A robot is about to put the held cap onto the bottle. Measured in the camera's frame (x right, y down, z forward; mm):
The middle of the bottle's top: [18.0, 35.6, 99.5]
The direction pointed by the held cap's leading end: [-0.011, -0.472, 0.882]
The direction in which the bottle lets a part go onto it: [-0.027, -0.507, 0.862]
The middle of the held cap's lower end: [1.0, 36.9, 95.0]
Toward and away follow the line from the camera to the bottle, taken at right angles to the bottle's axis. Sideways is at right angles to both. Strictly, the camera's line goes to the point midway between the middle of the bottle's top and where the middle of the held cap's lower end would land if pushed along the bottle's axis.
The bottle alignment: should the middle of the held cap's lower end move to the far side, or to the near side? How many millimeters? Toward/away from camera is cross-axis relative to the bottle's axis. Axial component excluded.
Far side, 3.5 mm
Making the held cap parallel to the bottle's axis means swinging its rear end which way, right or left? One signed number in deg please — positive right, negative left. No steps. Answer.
1
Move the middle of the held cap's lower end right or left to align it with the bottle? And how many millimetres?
Right, 16.8 mm
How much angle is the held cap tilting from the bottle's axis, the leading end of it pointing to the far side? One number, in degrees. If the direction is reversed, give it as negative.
2
